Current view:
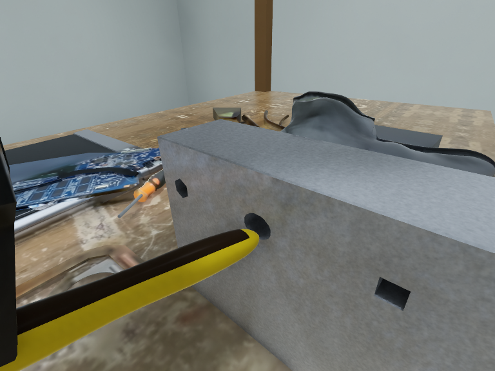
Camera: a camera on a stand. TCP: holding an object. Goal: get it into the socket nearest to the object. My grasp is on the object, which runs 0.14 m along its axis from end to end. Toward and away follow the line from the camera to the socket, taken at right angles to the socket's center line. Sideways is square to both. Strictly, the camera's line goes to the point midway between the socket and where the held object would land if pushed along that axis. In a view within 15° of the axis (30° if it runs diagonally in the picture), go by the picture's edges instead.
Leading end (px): [255, 235]
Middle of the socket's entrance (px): [256, 226]
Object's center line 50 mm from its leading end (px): [90, 306]
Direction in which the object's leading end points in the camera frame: [0.73, -0.18, 0.66]
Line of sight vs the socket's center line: 52 degrees
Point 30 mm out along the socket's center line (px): [190, 275]
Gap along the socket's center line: 4.5 mm
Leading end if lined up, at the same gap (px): [248, 232]
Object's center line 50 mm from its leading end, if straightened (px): [107, 349]
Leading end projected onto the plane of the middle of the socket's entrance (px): [263, 229]

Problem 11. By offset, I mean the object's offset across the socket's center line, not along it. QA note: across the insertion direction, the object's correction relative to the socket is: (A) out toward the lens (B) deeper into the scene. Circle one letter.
B

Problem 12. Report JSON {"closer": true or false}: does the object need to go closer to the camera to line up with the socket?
{"closer": false}

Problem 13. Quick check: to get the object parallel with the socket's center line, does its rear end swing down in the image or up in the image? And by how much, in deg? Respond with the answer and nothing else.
Down, 11 degrees

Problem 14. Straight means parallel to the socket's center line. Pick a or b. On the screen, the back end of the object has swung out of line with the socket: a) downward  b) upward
b

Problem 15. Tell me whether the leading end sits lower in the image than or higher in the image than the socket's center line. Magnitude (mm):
Lower, 2.2 mm
